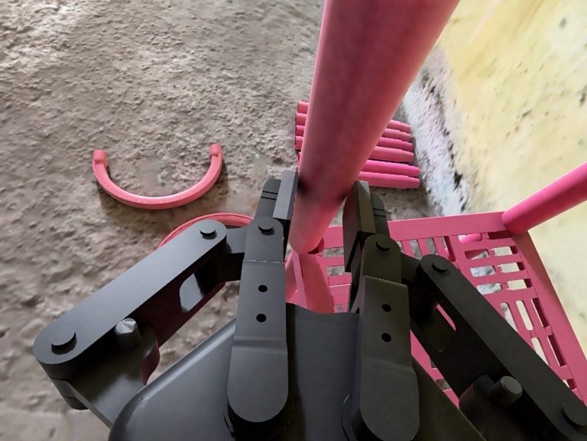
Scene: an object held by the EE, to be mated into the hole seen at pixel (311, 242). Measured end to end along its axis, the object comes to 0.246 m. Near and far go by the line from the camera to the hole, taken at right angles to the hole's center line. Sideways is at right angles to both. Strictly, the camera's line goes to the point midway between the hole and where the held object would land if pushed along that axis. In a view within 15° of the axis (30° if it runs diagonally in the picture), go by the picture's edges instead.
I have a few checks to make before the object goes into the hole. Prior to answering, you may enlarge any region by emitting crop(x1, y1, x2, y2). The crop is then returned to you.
crop(230, 170, 330, 270)
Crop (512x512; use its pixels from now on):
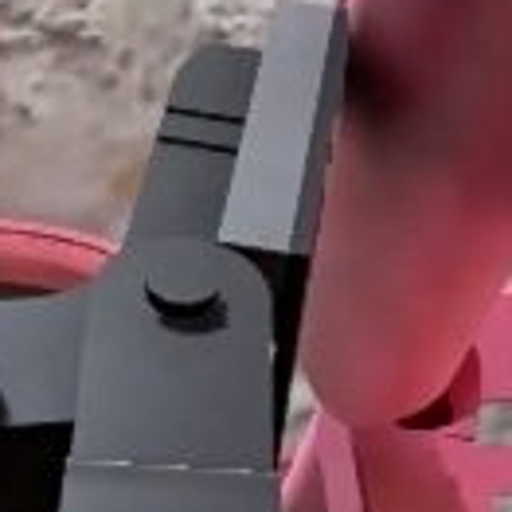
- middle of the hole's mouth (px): x=418, y=369
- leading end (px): x=365, y=373
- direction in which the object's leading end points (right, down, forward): [-0.05, 0.28, 0.96]
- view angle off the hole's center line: 24°
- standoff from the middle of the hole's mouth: 4.3 mm
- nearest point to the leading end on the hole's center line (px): x=424, y=360
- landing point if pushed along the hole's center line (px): x=360, y=382
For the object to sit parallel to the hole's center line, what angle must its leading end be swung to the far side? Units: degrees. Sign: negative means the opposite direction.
-10
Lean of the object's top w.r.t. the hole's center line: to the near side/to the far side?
near side
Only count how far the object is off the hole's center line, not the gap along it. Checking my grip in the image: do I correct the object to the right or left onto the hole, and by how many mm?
Right, 7.3 mm
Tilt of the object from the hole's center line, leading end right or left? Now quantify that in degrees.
right, 1°
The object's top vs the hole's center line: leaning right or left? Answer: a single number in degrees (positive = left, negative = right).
+1
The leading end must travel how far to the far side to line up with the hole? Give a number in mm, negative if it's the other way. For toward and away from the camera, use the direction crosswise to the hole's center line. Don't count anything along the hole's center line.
+6.9
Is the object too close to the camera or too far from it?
Too close
